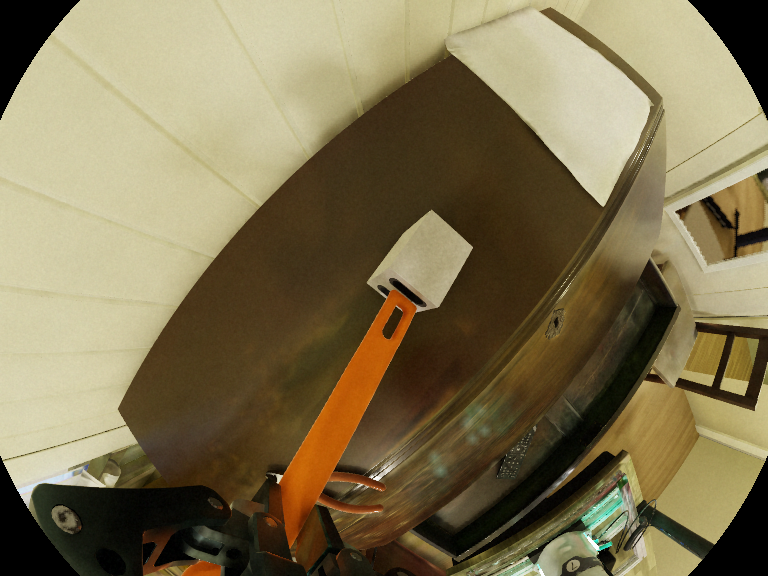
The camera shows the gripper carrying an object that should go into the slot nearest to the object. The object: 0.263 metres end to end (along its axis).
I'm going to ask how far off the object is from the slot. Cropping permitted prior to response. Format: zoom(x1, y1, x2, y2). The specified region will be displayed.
zoom(290, 240, 450, 400)
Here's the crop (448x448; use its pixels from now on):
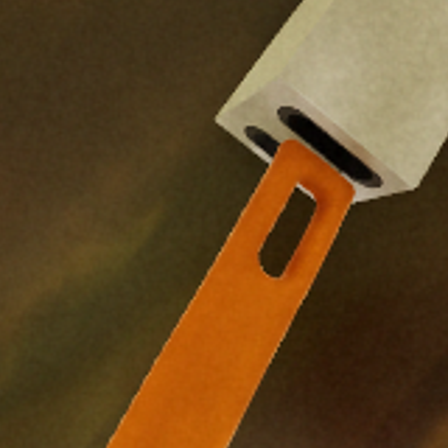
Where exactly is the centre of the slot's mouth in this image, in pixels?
(329, 148)
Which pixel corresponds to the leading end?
(321, 163)
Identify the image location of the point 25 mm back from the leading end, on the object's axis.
(279, 244)
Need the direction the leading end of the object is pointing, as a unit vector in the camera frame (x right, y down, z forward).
[0.40, -0.67, 0.63]
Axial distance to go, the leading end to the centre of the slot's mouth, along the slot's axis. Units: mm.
4.3 mm
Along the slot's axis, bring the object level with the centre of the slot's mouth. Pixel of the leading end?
(331, 149)
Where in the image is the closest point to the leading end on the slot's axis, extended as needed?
(320, 162)
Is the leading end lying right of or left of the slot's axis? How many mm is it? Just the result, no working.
0.4 mm right
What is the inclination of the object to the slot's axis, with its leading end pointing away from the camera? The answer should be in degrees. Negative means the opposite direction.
19
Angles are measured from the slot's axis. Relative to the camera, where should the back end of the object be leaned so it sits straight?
Away from the camera
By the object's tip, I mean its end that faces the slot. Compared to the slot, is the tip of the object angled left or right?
Left.
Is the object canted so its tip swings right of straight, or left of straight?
Left
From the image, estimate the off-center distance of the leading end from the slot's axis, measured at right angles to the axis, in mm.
0.4
